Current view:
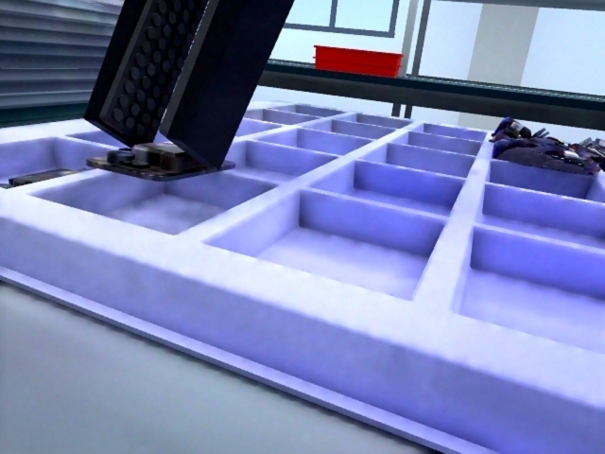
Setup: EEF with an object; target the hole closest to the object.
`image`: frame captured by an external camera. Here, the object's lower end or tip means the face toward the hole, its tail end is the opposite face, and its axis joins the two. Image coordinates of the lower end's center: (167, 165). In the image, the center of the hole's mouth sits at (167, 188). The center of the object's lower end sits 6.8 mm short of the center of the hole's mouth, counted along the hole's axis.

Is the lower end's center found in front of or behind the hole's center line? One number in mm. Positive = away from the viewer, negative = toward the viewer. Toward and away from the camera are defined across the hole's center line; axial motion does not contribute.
0.2

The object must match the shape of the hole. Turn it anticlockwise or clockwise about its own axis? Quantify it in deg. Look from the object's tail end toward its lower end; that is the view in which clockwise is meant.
clockwise, 1°

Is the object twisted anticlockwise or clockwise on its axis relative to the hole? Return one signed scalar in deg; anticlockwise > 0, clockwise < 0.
1

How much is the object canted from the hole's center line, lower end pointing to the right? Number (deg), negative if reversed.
-3

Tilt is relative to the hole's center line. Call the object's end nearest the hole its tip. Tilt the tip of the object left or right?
Right

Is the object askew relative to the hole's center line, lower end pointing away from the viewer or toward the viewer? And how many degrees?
toward, 3°

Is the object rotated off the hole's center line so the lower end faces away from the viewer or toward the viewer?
toward

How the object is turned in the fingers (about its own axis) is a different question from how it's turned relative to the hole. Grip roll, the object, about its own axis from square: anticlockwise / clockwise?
anticlockwise
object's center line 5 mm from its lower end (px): (168, 148)
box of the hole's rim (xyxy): [24, 159, 280, 234]
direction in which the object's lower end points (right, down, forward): [-0.13, 0.95, 0.28]
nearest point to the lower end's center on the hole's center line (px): (167, 166)
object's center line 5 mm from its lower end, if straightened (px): (167, 148)
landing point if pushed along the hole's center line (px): (167, 188)
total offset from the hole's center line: 0.2 mm
